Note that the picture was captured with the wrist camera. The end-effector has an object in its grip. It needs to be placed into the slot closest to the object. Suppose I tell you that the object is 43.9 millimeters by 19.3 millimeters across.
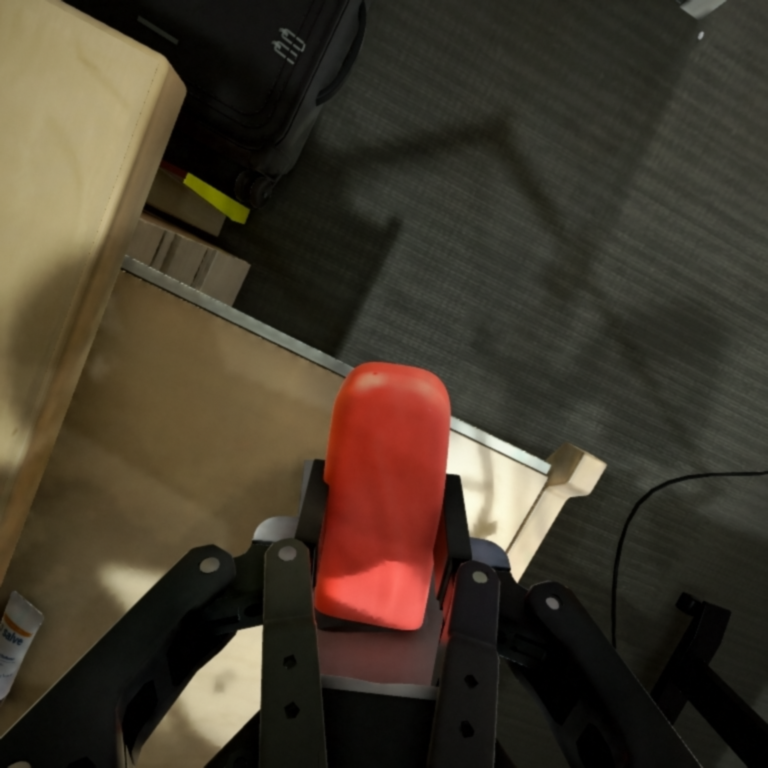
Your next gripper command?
Twist the object 12° anticlockwise, as seen from its tail end. Then guide it straight in.
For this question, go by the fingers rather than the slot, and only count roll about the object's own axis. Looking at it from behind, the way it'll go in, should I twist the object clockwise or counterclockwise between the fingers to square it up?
counterclockwise
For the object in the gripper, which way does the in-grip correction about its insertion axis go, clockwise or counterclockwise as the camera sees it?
counterclockwise
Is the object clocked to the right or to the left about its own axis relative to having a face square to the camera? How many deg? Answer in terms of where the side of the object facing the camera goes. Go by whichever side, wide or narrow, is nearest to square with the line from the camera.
Left, 3°
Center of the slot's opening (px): [369, 606]
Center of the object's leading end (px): [369, 602]
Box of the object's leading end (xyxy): [310, 573, 424, 634]
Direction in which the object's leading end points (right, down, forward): [-0.09, 0.87, 0.48]
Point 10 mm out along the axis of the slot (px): [371, 590]
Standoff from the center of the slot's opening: 2.8 mm
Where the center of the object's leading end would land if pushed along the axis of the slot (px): [369, 606]
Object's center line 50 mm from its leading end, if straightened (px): [382, 510]
